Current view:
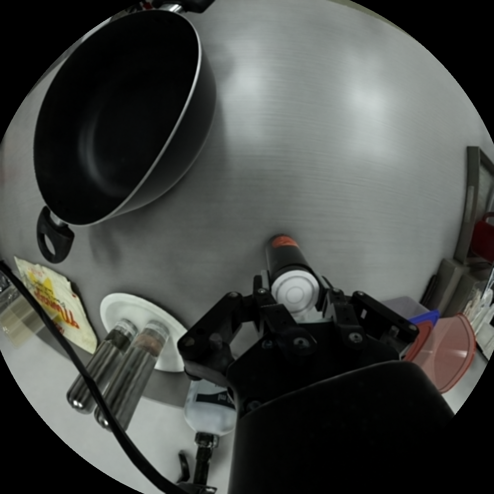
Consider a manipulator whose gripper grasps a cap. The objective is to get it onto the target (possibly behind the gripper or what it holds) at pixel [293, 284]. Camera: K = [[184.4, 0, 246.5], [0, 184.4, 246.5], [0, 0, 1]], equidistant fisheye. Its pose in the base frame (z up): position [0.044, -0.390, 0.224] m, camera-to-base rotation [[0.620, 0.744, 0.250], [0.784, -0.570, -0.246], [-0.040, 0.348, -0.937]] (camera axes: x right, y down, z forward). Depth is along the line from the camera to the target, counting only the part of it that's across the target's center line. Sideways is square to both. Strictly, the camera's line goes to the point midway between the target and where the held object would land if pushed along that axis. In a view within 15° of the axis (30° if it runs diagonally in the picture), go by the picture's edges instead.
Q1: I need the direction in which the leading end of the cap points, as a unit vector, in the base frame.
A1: [0.14, -0.12, -0.98]
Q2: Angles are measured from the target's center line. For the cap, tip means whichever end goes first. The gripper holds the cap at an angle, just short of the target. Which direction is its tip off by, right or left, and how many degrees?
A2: Left, 4.3 degrees
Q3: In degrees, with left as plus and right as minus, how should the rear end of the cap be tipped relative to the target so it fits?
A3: +4.3°
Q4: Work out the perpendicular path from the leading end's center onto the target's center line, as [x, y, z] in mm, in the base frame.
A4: [1.2, 2.8, 0.0]
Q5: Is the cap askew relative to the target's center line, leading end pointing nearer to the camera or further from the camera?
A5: further
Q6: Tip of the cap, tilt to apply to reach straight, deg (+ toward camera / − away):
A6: 9.9°
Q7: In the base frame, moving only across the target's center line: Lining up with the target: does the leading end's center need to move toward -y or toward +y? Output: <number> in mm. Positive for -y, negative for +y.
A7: -2.8
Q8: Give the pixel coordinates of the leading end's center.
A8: [291, 289]
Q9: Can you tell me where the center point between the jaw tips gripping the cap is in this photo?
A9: [288, 279]
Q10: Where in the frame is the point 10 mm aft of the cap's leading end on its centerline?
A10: [294, 293]
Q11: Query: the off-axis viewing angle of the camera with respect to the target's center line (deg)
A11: 34.0°
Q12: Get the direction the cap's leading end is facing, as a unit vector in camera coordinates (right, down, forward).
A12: [0.03, -0.17, 0.99]
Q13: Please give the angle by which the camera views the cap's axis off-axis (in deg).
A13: 25.6°
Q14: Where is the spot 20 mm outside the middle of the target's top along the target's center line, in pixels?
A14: [298, 297]
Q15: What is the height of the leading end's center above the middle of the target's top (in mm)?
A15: 6.6 mm
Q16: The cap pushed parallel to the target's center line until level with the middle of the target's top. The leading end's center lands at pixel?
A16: [290, 284]
